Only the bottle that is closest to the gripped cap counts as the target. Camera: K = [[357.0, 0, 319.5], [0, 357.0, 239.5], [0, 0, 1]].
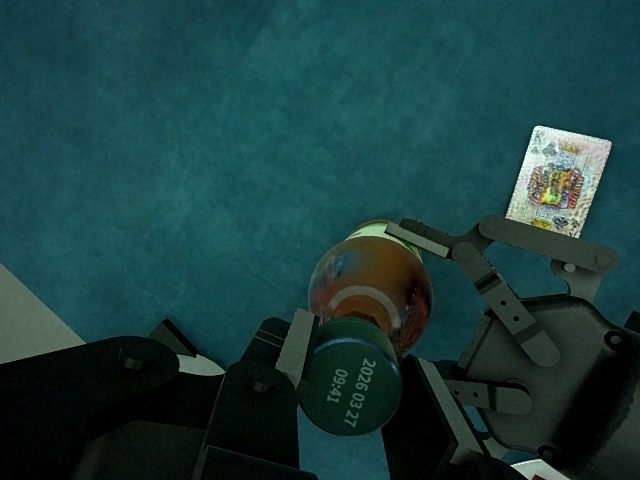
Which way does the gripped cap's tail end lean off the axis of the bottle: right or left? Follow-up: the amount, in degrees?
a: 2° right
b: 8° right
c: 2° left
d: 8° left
b

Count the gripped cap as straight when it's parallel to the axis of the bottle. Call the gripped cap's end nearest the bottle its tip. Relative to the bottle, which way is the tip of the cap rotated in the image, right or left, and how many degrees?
Left, 8 degrees

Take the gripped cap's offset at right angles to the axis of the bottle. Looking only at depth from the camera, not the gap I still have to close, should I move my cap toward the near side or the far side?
Toward the far side.

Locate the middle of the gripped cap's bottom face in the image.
[347, 362]

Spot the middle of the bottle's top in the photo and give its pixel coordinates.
[357, 336]

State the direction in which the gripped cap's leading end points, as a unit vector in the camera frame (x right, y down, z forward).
[0.07, -0.11, 0.99]

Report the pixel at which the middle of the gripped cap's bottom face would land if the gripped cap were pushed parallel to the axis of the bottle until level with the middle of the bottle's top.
[357, 327]

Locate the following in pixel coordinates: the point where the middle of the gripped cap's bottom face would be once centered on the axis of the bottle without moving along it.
[347, 372]
